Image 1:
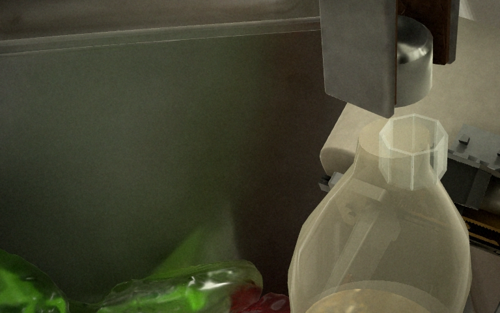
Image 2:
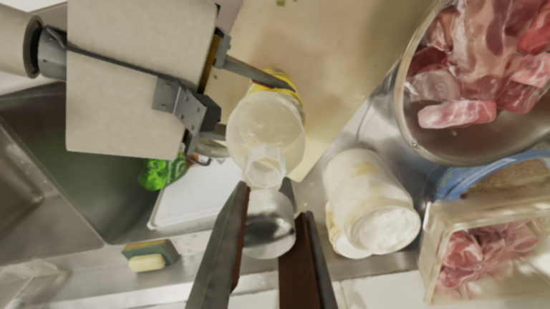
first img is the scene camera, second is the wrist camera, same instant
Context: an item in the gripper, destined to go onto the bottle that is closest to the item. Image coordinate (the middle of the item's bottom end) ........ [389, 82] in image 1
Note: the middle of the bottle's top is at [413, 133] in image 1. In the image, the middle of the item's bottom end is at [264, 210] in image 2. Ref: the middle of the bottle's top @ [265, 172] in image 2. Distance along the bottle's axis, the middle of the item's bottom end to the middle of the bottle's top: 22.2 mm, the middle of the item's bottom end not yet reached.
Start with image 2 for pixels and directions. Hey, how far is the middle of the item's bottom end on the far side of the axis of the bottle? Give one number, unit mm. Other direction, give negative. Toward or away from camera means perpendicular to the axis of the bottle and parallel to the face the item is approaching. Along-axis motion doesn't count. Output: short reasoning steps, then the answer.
Image 2: leading end at [264, 210], bottle at [265, 172]
Image 1: leading end at [389, 82], bottle at [413, 133]
Let g be the gap along the axis, d the offset away from image 2's camera, and s the offset to the right in image 2
s ≈ 0.5 mm
In image 2 it looks 20.1 mm out along the axis: 0.57 g + 0.82 d = 20.1
In image 1 it looks 17.8 mm out along the axis: 0.79 g + 0.05 d - 0.61 s = 17.8
Solving: g = 22.3 mm, d = 9.0 mm
Answer: 9.0
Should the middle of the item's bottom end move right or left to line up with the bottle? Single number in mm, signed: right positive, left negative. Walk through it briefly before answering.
Leading end at [264, 210], bottle at [265, 172]
Gap along the axis ≈ 22.2 mm
Pushed straight on, it lands at [265, 184]
Its miss has a component of 0.9 px right
Scale that way ≈ 1.64 px/mm
Offset = 0.9 / 1.64 = 0.5 mm
Answer: -0.5
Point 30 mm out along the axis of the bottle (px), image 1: [415, 65]
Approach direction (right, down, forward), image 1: [0.04, 0.78, 0.62]
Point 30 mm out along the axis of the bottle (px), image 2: [264, 208]
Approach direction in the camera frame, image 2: [-0.01, -0.50, 0.86]
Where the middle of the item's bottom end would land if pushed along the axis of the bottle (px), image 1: [388, 132]
